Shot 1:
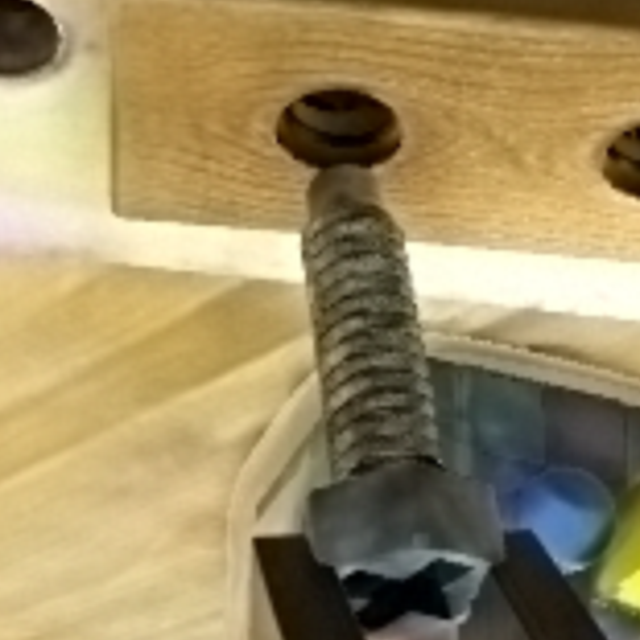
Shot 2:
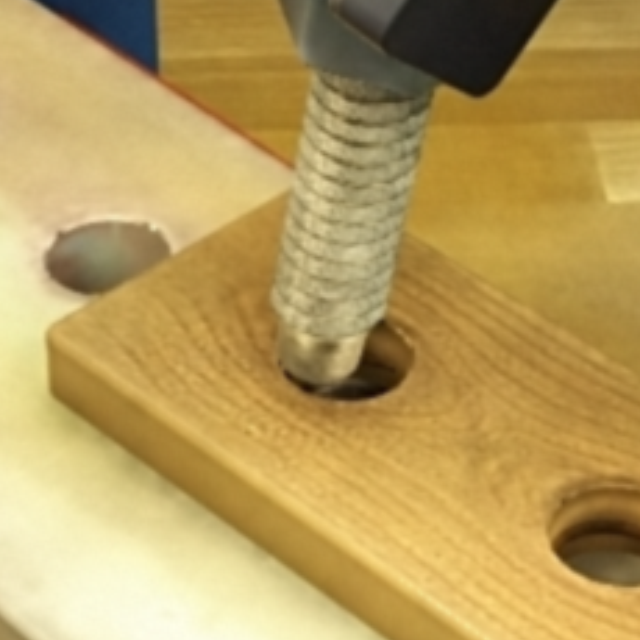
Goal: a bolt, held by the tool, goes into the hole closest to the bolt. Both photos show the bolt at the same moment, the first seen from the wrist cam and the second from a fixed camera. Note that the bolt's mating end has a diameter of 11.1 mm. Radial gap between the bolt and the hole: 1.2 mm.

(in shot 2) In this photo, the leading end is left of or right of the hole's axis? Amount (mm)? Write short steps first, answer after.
Leading end at (316, 358), hole at (346, 355)
Gap along the axis ≈ 3.3 mm
Pushed straight in, it lands at (316, 383)
Its miss has a component of 29.4 px left
Scale that way ≈ 9.85 px/mm
Offset = 29.4 / 9.85 = 3.0 mm
Final answer: 3.0 mm left
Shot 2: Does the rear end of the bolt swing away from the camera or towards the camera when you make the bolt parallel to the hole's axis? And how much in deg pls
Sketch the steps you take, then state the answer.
If it were straight, the bolt would be seen about 50° from end-on
It's seen about 47° from end-on
Its rear end leans 50 - 47 = 3° towards the camera, so its leading end points away from the camera
Final answer: 3° away
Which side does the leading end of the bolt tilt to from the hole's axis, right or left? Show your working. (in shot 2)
Leading end at (316, 358)
30 mm back along its center line: (362, 127)
If it were straight, that would be at (320, 111)
The difference has a component of 42.4 px right
At about 10.75 px/mm, that's 42.4 / 10.75 = 3.9 mm
Its rear end leans asin(3.9 / 30) = 7° that way, so its leading end points left
Final answer: left
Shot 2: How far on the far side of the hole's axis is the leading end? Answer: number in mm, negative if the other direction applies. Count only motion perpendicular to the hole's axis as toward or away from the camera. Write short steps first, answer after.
Shot 2: leading end at (316, 358), hole at (346, 355)
Shot 1: leading end at (342, 186), hole at (339, 132)
Let g be the gap along the axis, d the offset away from shot 2's camera, and s the offset to the right in shot 2
s ≈ -3.0 mm
In shot 2 it looks -0.3 mm out along the axis: 0.77 g + 0.64 d = -0.3
In shot 1 it looks 6.0 mm out along the axis: 0.77 g - 0.5 d - 0.41 s = 6.0
Solving: g = 3.3 mm, d = -4.4 mm
Final answer: -4.4
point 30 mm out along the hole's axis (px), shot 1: (332, 363)
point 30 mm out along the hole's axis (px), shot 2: (352, 114)
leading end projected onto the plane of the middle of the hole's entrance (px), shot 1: (343, 163)
